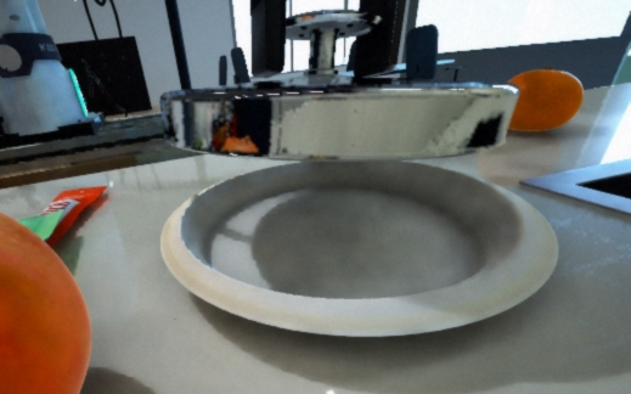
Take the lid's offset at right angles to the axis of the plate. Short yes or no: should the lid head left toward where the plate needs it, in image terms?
No

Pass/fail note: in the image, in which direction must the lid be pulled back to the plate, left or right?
Right

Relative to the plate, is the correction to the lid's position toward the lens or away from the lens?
Toward the lens

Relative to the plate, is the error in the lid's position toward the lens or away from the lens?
Away from the lens

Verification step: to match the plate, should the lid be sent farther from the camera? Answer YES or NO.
NO

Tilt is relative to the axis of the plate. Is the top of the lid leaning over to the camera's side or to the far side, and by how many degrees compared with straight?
To the far side, 5.1 degrees.

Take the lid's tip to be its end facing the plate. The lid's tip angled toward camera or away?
toward

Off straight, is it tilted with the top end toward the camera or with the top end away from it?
Top away

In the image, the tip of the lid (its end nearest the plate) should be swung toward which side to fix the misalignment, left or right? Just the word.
right
